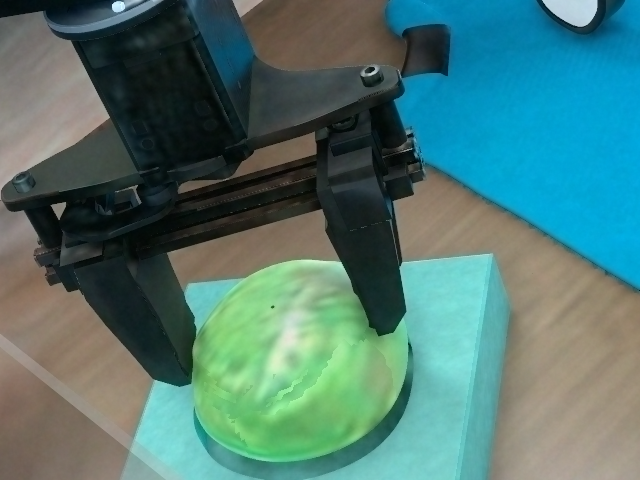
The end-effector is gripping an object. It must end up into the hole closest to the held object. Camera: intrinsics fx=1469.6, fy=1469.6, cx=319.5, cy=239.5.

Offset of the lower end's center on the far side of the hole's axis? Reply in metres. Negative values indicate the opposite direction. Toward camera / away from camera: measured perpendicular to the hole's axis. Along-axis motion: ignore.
-0.003
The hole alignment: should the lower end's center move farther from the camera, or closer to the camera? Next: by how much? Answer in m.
0.003 m farther
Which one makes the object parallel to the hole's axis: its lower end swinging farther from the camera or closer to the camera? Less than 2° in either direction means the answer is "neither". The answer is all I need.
neither
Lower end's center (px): (304, 373)
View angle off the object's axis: 46°
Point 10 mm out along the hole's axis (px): (293, 361)
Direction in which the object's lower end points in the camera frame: [0.33, 0.70, 0.63]
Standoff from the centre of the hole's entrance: 0.007 m
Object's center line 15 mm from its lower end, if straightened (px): (287, 336)
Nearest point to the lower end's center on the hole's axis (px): (296, 368)
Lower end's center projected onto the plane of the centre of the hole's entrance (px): (313, 390)
